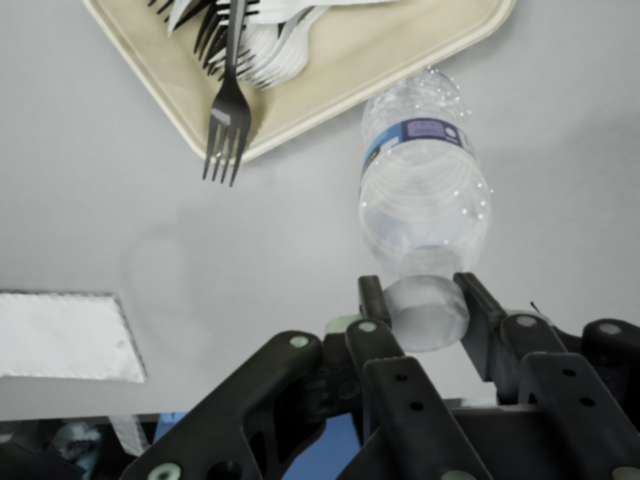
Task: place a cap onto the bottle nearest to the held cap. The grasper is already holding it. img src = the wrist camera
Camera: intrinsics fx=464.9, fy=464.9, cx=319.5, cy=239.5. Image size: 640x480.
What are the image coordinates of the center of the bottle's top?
(432, 284)
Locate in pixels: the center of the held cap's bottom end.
(418, 300)
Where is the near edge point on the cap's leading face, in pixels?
(416, 273)
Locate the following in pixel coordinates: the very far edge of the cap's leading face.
(420, 325)
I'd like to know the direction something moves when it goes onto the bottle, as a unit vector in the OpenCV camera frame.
[0.12, -0.56, 0.82]
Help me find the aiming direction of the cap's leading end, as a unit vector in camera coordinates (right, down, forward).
[-0.02, -0.71, 0.71]
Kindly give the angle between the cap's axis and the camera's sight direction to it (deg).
54
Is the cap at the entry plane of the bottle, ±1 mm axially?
No
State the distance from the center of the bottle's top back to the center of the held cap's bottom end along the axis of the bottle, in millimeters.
16.9
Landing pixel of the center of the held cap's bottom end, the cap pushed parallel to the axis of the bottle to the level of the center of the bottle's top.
(416, 270)
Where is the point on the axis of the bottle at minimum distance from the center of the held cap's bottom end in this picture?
(435, 315)
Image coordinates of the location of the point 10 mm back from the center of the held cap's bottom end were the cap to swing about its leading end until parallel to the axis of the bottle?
(420, 321)
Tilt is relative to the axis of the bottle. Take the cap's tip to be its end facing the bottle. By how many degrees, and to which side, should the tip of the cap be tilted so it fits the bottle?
6° to the right
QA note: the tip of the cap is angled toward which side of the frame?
Left
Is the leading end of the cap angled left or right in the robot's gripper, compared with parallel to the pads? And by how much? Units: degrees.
0 degrees
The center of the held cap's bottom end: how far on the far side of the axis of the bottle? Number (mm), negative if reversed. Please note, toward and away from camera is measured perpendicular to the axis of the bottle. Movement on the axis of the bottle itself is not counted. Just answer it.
-7.3
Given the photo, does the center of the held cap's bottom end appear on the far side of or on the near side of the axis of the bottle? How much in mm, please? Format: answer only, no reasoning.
7.3 mm to the near side
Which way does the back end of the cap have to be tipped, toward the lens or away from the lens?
Toward the lens
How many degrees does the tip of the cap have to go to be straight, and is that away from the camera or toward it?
12°, away from the camera
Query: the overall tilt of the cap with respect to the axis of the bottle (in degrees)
13
